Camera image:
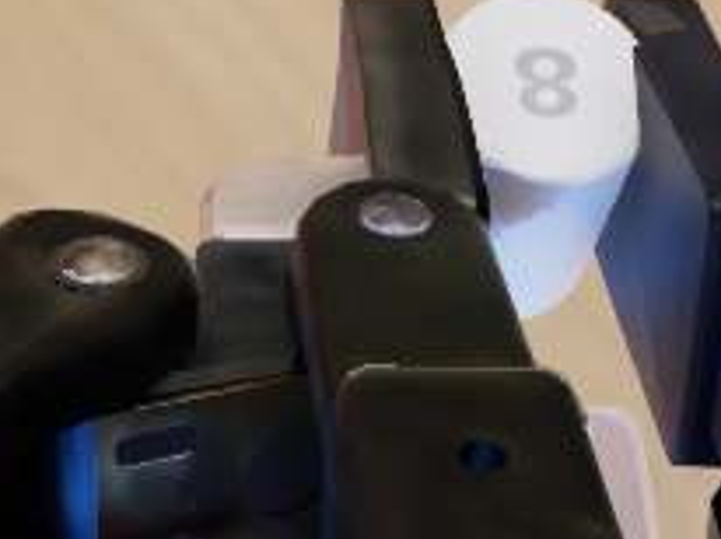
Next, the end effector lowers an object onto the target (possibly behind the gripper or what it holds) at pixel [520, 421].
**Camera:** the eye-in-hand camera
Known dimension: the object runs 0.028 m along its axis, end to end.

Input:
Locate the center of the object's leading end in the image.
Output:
(490, 227)
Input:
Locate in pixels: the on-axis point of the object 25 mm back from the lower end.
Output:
(540, 97)
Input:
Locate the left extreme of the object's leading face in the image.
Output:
(390, 229)
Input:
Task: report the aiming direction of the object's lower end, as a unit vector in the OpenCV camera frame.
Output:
[-0.04, 0.51, 0.86]
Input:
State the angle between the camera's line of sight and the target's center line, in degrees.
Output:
23 deg
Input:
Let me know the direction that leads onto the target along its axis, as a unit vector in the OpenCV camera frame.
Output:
[0.16, 0.57, 0.81]
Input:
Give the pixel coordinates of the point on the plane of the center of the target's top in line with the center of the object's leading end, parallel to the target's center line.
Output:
(508, 375)
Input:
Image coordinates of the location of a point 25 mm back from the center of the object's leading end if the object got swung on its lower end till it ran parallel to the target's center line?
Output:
(472, 76)
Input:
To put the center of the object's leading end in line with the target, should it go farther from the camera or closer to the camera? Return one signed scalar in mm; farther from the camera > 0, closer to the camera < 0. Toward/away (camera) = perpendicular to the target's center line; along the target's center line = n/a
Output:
-4.9
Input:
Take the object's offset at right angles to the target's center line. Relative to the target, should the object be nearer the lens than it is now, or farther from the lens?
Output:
Nearer
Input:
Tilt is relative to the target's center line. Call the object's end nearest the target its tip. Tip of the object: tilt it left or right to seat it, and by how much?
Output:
Right by 12°
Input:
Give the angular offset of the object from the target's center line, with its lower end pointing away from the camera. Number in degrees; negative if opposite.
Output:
5
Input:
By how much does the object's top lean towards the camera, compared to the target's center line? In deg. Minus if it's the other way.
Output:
5
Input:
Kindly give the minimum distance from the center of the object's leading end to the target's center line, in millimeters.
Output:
5.0 mm
